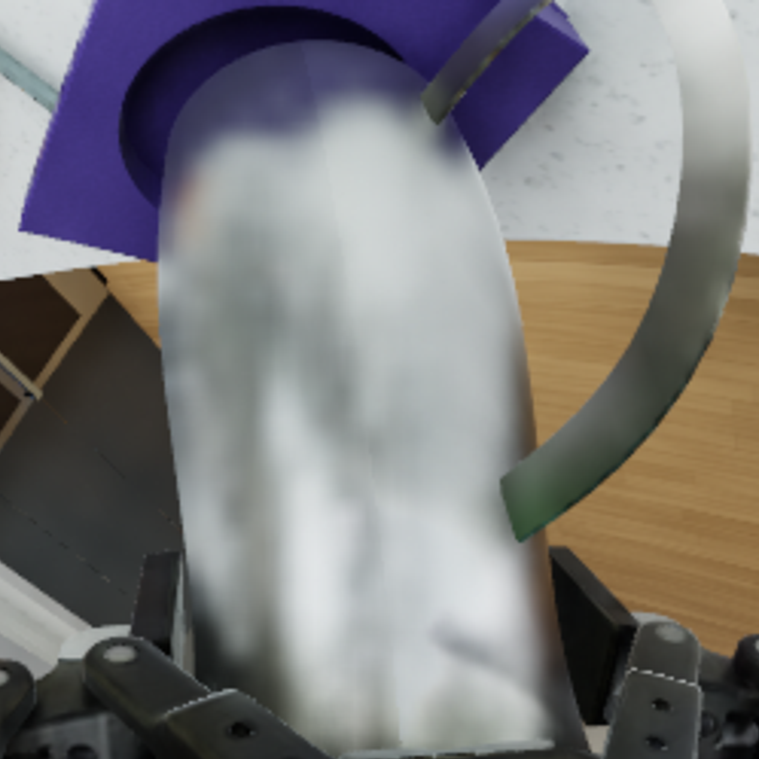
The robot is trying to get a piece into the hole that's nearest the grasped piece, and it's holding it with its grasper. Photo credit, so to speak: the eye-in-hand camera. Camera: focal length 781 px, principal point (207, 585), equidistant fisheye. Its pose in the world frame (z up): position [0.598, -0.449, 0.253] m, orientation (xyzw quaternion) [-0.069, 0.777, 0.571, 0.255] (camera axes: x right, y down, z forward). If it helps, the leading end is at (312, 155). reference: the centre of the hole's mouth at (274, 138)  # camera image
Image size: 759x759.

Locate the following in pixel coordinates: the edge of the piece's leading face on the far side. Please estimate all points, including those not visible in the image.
(323, 250)
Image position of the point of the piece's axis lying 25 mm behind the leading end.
(322, 214)
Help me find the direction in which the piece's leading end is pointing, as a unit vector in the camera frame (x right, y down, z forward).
[-0.02, -0.94, 0.35]
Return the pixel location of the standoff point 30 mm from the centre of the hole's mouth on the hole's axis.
(282, 207)
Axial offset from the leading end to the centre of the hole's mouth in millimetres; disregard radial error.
2 mm
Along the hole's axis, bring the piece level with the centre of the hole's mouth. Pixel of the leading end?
(311, 151)
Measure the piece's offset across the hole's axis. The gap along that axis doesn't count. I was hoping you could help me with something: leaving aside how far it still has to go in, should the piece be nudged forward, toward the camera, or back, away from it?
forward
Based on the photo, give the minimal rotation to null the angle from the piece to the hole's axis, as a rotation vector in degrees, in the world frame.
[1, 0, 1]
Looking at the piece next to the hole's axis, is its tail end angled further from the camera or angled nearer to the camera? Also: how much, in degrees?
1.1 degrees further
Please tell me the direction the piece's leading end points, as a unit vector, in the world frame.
[0.50, 0.00, -0.87]
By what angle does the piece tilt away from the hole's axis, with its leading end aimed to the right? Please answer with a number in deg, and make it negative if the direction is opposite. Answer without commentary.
-0.1
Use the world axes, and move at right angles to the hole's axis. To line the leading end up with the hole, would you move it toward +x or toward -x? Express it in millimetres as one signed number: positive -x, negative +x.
-8
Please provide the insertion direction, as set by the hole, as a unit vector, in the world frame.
[0.50, 0.02, -0.87]
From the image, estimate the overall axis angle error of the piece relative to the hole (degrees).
1.1
